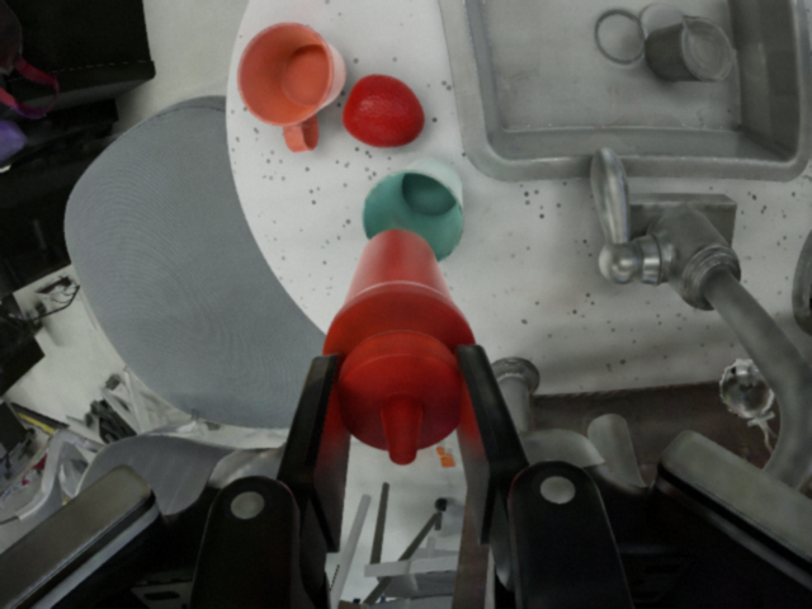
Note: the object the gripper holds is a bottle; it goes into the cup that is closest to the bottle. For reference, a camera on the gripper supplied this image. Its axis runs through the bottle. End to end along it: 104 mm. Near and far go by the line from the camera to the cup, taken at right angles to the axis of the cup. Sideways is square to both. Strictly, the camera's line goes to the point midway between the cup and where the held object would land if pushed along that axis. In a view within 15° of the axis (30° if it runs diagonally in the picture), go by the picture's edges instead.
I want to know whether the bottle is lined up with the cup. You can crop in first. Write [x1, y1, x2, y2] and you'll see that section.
[170, 60, 600, 490]
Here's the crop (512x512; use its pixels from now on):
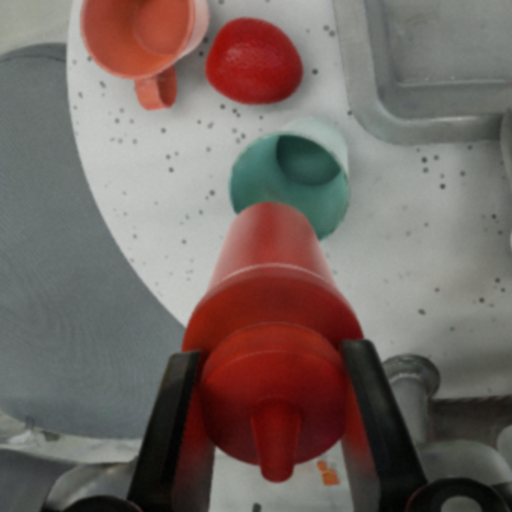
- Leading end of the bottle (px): x=270, y=244
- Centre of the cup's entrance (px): x=287, y=192
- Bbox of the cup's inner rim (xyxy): [231, 135, 345, 245]
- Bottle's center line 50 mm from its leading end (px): x=272, y=310
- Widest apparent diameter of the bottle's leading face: 90 px
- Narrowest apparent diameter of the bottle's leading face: 85 px
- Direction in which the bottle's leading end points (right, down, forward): [-0.03, -0.41, 0.91]
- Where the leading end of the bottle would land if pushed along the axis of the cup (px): x=286, y=214
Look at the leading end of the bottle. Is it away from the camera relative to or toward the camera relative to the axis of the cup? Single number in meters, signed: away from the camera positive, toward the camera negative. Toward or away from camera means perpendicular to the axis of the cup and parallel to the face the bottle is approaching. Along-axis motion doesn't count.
0.0086
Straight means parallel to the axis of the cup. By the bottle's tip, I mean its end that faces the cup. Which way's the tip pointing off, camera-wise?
Away from the camera.
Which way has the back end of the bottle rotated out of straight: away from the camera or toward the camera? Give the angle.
Toward the camera, 11°
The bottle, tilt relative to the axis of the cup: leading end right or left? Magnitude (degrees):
Left, 8°
